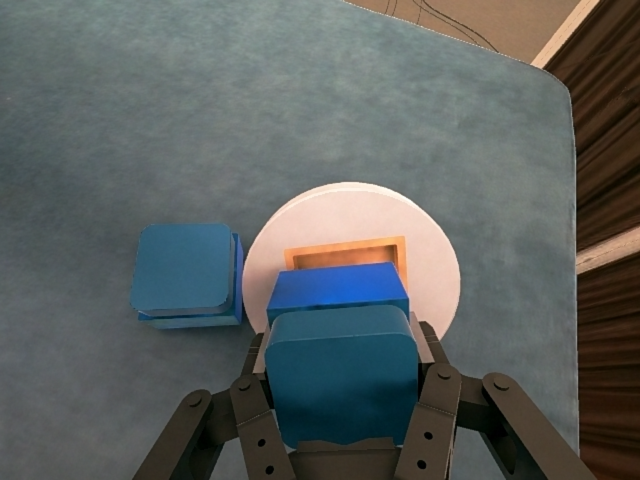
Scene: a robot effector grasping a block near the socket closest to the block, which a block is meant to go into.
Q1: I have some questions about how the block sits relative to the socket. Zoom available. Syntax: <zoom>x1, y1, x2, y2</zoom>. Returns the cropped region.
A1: <zoom>210, 190, 470, 450</zoom>
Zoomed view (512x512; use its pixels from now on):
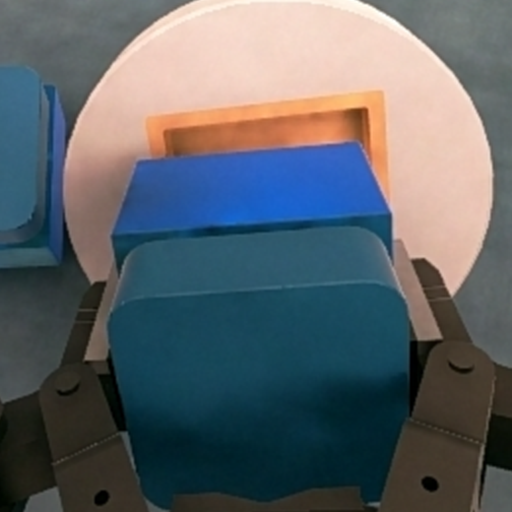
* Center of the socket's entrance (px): (274, 209)
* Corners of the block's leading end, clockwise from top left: (135, 160), (361, 140), (367, 326), (166, 339)
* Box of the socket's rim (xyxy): [162, 106, 378, 299]
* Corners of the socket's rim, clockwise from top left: (162, 129), (368, 106), (378, 283), (192, 299)
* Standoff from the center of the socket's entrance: 21 mm
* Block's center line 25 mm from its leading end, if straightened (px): (258, 302)
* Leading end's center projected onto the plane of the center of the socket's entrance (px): (255, 211)

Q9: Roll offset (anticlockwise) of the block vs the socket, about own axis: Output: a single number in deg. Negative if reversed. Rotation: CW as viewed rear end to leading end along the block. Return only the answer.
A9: -1

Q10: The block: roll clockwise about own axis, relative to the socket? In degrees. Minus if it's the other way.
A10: 1

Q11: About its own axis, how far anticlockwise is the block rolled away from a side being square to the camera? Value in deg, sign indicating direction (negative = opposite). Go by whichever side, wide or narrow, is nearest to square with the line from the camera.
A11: 3

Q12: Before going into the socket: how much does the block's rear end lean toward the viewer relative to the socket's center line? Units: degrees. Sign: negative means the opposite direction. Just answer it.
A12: -1
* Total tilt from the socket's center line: 1°
